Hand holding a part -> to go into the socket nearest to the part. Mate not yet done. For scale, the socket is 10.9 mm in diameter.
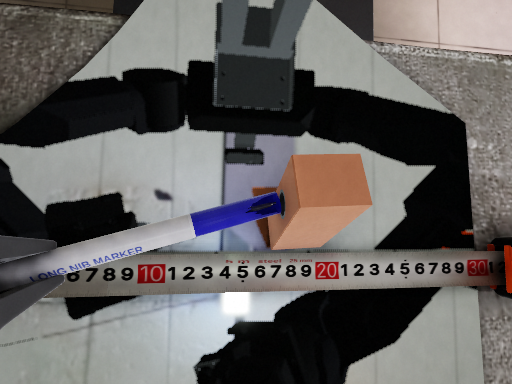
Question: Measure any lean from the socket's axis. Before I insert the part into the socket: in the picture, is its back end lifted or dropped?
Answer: Dropped
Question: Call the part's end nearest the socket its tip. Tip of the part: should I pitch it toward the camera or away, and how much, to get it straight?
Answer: Toward, 6°
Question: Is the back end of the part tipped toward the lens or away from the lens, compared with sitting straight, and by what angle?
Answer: Toward the lens, 6°
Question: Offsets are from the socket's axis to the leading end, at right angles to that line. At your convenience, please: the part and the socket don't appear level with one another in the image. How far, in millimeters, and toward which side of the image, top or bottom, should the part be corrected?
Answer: Toward the bottom, 0.8 mm
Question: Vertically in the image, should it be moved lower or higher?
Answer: Lower
